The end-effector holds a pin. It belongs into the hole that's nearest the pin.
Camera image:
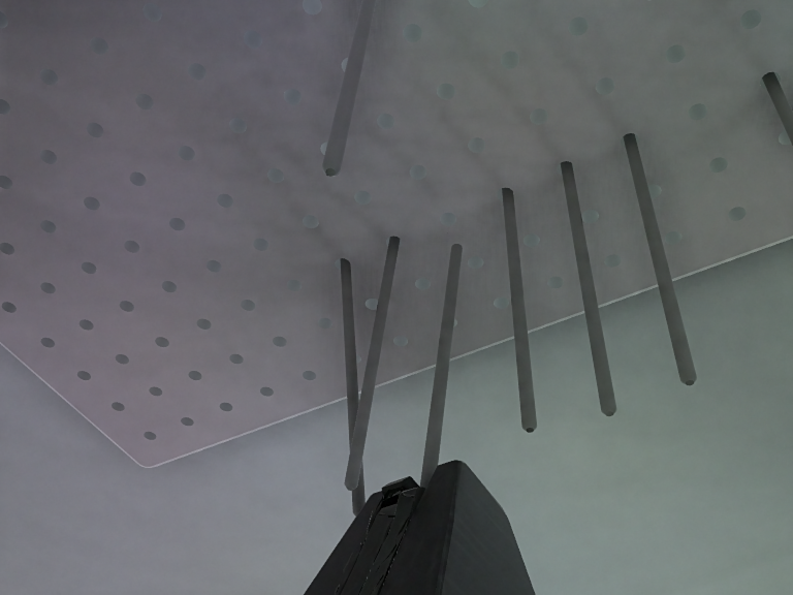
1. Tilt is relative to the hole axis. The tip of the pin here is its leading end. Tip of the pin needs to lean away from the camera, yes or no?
No

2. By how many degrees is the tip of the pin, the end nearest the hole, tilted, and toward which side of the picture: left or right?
3° to the right

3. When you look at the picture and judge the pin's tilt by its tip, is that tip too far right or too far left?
The tip is too far right.

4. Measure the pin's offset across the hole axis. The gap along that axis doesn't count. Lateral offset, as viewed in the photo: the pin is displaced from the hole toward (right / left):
Right

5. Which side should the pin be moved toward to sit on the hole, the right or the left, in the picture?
left
